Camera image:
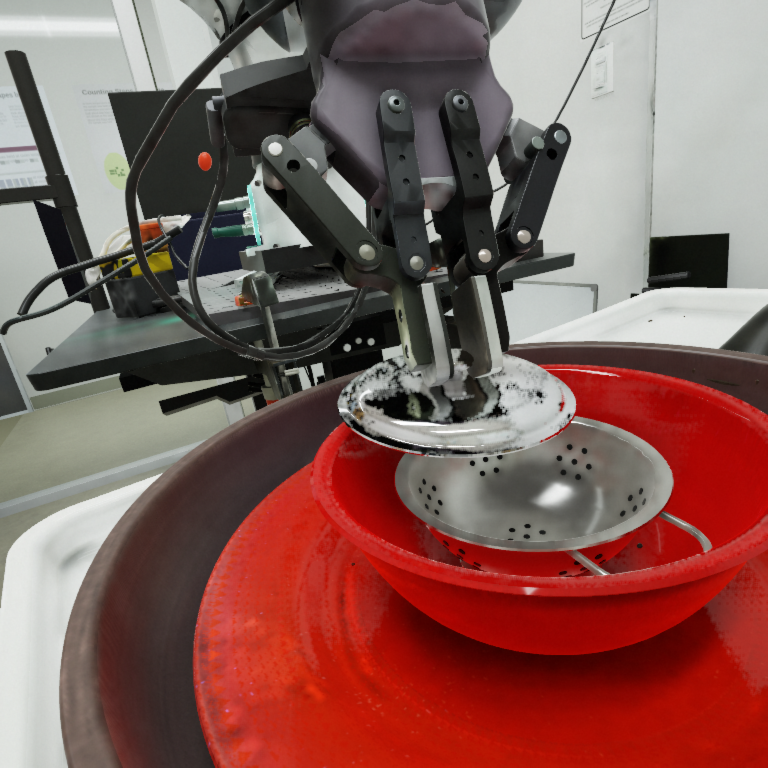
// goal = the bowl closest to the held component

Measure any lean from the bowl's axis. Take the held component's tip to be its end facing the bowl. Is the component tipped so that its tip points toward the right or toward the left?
Its tip points toward the left.
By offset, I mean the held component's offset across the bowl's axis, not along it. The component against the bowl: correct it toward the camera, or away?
toward the camera
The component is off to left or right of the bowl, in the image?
Left
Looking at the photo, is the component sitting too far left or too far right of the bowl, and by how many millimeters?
Too far left, 26 mm
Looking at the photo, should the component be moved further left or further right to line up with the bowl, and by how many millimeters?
Further right, 26 mm
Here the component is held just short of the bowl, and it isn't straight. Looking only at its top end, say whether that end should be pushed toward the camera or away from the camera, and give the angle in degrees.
Away from the camera, 4°
